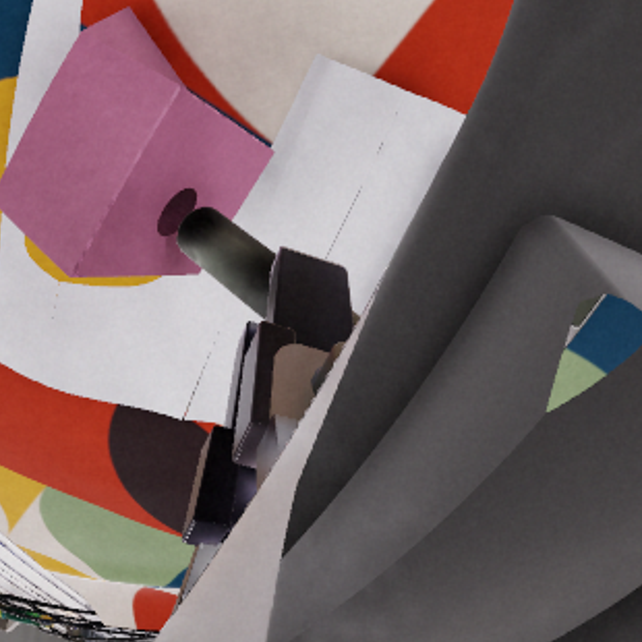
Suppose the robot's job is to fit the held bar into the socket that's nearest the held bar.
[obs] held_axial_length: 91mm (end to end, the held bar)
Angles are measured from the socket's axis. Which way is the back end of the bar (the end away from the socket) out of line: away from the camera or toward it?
Toward it

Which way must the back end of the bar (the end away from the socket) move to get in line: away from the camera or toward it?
Away from the camera

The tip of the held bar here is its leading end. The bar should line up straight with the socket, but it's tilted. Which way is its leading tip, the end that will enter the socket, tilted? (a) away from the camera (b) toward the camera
a
